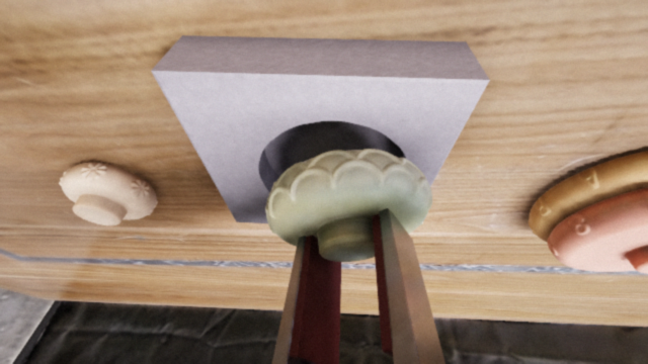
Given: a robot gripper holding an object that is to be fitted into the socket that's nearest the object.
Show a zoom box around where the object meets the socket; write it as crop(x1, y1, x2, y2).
crop(200, 0, 550, 350)
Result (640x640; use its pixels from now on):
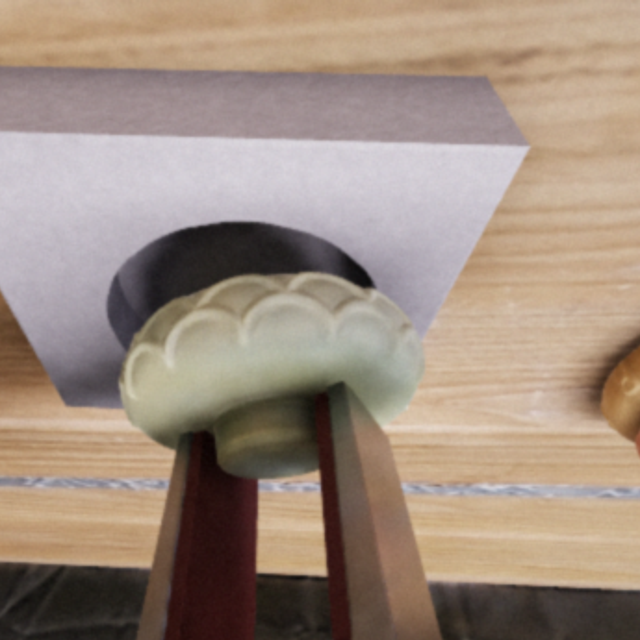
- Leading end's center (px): (265, 353)
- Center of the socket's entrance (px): (241, 328)
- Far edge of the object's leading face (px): (260, 407)
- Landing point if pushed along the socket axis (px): (265, 324)

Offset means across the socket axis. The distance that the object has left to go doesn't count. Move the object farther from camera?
Yes

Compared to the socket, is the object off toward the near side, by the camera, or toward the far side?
Toward the near side, 2 mm.

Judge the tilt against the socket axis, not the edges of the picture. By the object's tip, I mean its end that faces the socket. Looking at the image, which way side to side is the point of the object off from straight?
Left

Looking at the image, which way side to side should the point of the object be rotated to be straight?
Right

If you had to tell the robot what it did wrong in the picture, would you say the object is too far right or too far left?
I'd say it's too far right.

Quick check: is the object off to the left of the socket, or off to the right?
It's off to the right.
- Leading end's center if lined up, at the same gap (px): (240, 356)
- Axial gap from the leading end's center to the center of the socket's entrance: 9 mm
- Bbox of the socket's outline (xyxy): [106, 221, 381, 395]
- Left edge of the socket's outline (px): (109, 325)

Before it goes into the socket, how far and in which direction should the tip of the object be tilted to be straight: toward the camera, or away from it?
4° away from the camera
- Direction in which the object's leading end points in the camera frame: [-0.06, -0.83, 0.55]
